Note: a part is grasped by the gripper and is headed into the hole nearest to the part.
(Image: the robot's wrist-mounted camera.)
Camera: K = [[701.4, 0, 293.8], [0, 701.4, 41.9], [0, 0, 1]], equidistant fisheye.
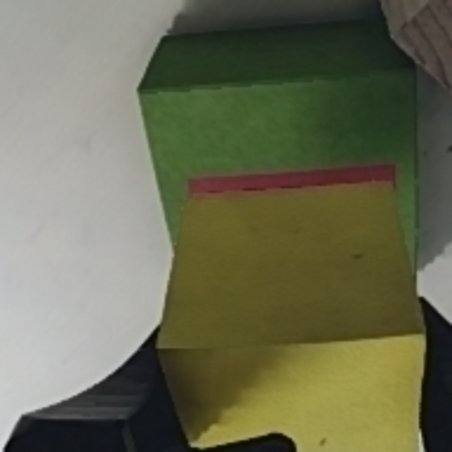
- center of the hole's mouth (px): [298, 253]
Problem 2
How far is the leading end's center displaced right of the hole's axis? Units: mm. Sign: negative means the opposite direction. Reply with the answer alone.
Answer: -1.3
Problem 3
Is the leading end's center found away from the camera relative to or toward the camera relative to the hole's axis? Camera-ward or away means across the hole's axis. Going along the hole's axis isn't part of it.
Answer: toward
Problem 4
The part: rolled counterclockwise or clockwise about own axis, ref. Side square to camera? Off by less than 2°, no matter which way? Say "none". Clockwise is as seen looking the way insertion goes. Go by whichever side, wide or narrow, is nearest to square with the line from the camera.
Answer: counterclockwise
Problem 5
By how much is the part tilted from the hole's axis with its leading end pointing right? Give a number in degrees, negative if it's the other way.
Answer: -1
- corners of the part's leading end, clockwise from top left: [183, 193], [391, 178], [391, 323], [212, 335]
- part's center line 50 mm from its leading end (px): [298, 391]
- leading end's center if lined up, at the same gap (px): [298, 320]
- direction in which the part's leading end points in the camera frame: [-0.02, -0.39, 0.92]
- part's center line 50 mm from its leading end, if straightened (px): [294, 390]
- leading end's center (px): [295, 265]
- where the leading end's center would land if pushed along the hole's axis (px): [295, 199]
